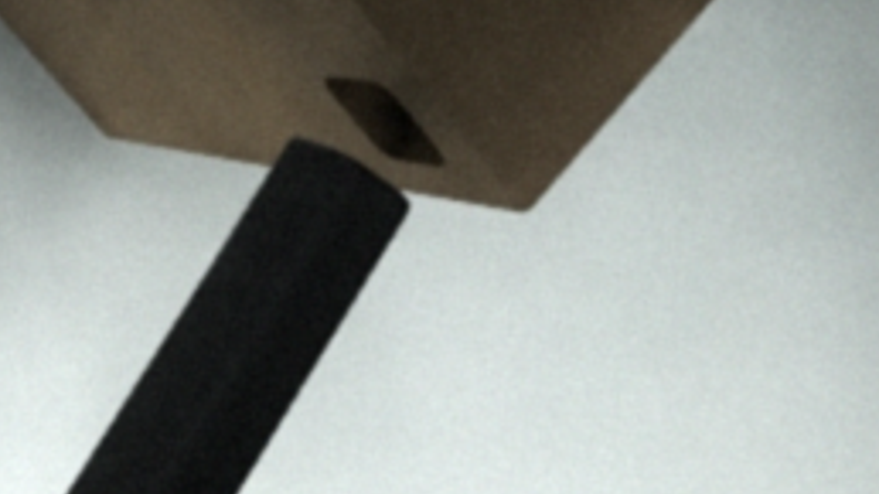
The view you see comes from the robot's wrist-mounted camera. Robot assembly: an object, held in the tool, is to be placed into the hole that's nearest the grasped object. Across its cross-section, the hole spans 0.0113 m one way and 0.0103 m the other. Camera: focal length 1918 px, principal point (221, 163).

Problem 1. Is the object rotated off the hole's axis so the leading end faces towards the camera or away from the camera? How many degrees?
10° towards
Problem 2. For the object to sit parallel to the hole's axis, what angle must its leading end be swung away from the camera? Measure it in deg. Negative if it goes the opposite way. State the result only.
10
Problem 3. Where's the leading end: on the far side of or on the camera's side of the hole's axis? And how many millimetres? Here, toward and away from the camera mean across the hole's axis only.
5 mm to the camera's side
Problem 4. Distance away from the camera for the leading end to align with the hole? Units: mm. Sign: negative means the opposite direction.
5
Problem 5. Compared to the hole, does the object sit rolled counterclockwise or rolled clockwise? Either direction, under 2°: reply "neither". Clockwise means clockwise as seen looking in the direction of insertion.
clockwise
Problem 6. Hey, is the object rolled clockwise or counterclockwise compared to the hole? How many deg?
5° clockwise
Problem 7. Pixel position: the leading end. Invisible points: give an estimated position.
(354, 166)
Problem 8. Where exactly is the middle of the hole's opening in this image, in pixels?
(384, 121)
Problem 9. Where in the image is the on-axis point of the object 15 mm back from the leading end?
(257, 322)
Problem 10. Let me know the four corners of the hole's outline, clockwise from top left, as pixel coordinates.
(316, 75), (383, 81), (454, 169), (385, 158)
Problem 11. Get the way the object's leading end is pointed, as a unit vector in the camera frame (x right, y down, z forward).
[0.53, -0.84, 0.09]
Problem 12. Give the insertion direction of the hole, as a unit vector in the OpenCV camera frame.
[0.66, -0.71, 0.26]
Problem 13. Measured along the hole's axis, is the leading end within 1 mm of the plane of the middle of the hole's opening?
no
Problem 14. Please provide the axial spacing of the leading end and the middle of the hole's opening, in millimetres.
6
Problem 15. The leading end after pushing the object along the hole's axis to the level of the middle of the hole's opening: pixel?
(404, 111)
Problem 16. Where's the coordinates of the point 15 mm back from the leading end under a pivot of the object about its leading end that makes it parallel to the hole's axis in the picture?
(234, 299)
